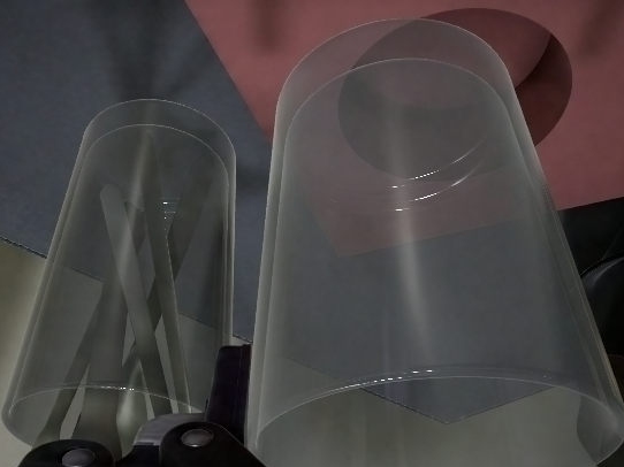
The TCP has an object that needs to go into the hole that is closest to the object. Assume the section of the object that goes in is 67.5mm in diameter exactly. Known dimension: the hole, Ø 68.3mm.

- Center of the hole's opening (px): (451, 106)
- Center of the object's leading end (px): (391, 110)
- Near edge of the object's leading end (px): (374, 17)
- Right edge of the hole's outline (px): (572, 85)
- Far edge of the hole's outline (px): (457, 179)
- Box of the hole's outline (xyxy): [338, 8, 571, 181]
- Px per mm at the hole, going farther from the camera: 2.4
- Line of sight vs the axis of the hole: 44°
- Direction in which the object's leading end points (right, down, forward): [0.01, -0.84, 0.54]
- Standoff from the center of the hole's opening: 13.9 mm
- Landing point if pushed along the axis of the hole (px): (388, 77)
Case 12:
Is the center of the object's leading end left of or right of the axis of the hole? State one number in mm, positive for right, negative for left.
-17.1
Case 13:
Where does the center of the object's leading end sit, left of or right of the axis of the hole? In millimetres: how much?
Left, 17.1 mm
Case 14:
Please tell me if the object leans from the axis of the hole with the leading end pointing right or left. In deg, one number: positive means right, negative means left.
-1
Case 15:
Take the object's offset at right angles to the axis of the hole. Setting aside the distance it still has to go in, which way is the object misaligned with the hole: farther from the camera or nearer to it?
Nearer
